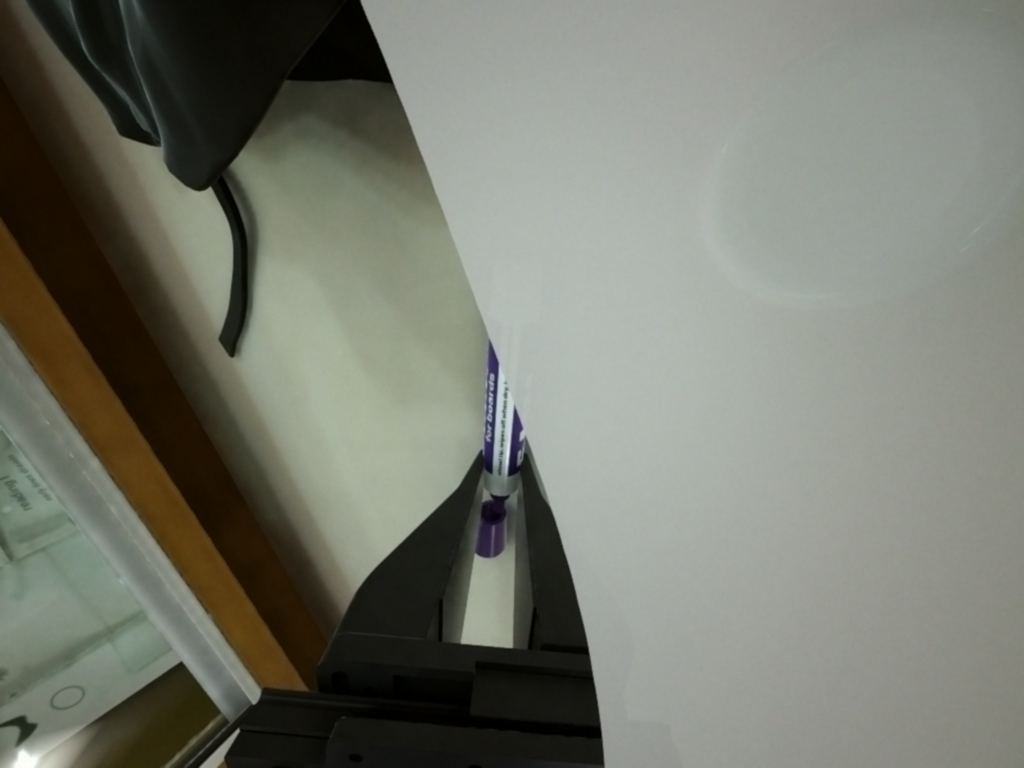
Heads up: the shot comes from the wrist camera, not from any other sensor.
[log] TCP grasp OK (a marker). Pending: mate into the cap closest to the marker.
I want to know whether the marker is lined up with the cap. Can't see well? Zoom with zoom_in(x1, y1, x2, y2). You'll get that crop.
zoom_in(420, 420, 550, 550)
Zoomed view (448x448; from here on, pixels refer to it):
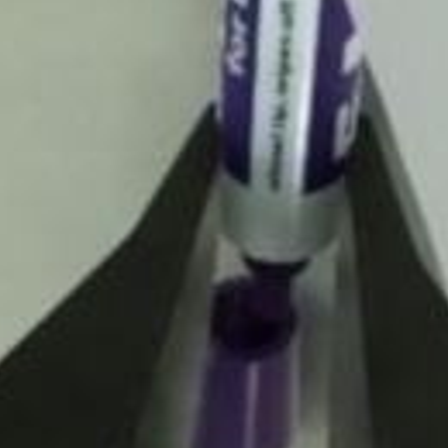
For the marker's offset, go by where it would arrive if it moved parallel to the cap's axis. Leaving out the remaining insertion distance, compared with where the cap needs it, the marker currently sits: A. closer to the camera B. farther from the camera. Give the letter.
A
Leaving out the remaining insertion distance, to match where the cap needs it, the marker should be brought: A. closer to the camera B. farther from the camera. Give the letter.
B
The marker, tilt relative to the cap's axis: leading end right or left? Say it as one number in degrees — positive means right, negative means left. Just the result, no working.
1
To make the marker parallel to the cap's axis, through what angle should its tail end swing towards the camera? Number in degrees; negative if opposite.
0
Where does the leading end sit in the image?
[270, 317]
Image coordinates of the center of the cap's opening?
[244, 316]
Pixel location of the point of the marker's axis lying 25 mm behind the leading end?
[281, 179]
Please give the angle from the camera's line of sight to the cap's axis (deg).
40
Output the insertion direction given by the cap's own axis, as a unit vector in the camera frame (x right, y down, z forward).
[-0.09, 0.87, 0.49]
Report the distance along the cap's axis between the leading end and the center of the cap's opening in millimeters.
7.4 mm
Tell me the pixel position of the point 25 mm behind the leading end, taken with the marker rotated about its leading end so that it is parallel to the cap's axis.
[284, 178]
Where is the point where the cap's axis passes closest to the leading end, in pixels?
[247, 280]
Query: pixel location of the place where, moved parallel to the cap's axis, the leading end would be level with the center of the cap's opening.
[267, 353]
